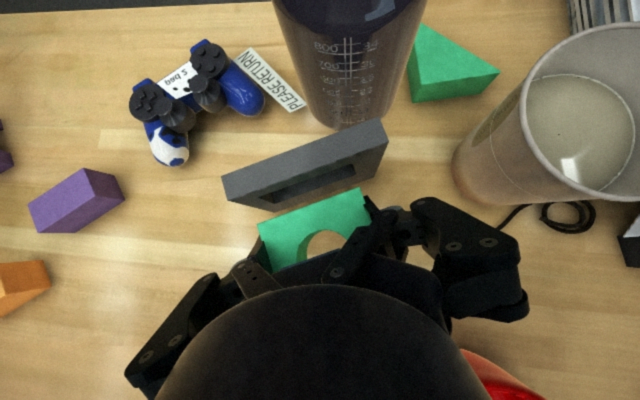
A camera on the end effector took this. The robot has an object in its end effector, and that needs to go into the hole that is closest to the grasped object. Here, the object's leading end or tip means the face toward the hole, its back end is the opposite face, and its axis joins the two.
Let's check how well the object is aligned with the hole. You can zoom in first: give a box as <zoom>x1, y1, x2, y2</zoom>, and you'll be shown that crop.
<zoom>130, 120, 350, 340</zoom>
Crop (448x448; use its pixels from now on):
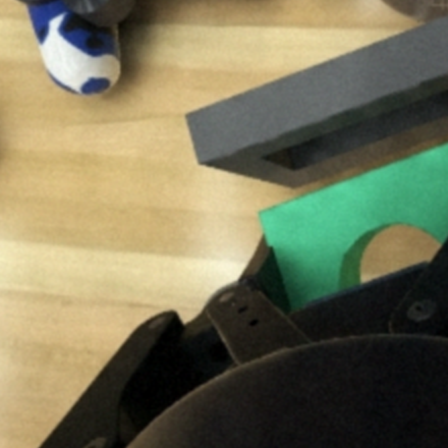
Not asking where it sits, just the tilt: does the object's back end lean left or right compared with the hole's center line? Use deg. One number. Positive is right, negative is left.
0.4
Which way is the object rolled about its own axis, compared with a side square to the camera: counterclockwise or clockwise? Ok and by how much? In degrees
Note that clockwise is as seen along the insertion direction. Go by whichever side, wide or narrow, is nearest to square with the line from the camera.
Counterclockwise, 7.7°
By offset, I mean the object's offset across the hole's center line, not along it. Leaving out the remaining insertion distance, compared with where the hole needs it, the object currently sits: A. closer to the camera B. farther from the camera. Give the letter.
A
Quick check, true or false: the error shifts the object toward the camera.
True
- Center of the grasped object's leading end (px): [369, 178]
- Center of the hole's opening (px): [369, 132]
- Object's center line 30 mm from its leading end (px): [396, 259]
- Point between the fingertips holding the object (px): [382, 209]
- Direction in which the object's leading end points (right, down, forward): [-0.33, -0.93, 0.15]
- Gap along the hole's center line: 20.3 mm
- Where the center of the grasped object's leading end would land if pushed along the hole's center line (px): [351, 126]
